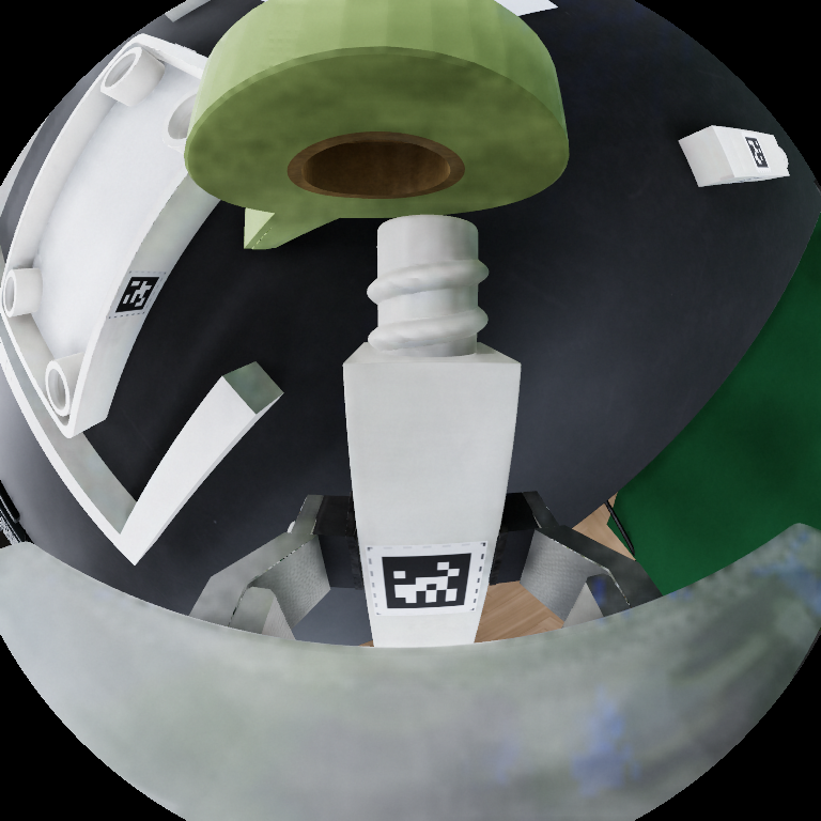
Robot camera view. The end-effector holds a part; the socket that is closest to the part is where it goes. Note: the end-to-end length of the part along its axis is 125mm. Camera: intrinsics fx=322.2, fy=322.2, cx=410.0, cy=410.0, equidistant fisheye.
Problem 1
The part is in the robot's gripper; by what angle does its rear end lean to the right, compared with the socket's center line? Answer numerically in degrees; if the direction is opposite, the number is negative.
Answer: 0
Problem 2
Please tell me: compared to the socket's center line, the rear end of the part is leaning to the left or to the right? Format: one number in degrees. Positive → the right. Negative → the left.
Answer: 0
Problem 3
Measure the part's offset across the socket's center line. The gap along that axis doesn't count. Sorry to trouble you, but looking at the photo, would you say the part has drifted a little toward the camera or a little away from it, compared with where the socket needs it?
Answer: away
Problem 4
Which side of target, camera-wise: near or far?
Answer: Far.
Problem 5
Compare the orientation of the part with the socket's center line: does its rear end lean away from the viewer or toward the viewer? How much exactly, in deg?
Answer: 0°
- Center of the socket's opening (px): (375, 173)
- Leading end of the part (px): (427, 226)
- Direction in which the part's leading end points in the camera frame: [0.00, -0.95, -0.32]
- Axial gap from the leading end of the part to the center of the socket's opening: 11.0 mm
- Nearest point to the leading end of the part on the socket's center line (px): (375, 222)
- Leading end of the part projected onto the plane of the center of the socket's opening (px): (427, 178)
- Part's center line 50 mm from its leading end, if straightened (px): (425, 455)
